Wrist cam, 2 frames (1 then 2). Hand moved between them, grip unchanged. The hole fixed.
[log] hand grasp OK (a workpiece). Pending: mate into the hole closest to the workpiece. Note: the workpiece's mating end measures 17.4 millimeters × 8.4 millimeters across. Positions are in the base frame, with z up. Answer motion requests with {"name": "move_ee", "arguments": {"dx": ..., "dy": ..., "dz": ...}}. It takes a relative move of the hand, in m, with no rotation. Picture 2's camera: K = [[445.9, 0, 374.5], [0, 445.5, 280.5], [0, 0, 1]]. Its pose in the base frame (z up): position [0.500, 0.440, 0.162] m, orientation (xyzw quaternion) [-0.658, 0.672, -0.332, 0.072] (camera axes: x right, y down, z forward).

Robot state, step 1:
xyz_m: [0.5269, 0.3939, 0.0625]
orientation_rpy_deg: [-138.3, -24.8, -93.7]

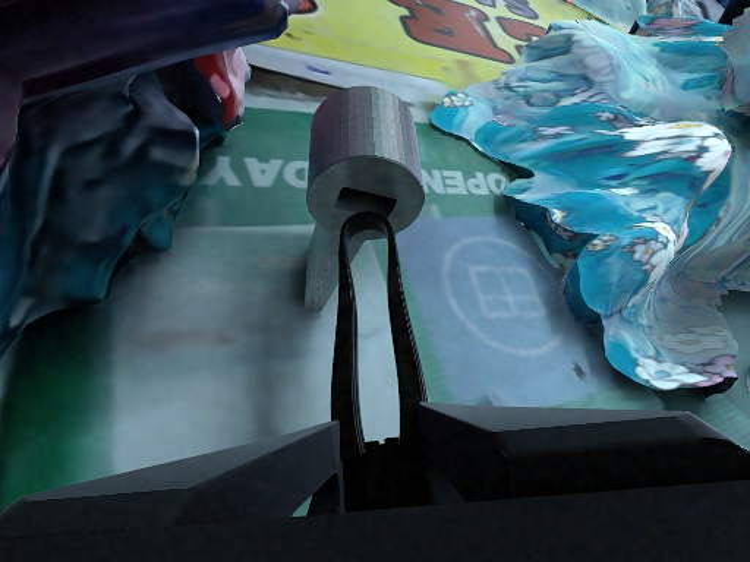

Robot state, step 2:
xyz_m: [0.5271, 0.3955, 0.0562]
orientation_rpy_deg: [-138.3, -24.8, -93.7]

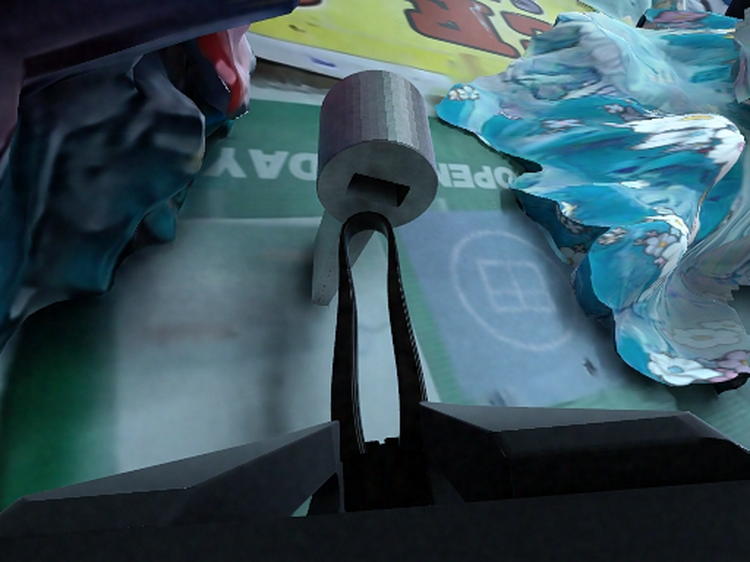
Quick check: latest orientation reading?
[-138.3, -24.8, -93.7]
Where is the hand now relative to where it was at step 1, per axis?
[0.0002, 0.0016, -0.0063]
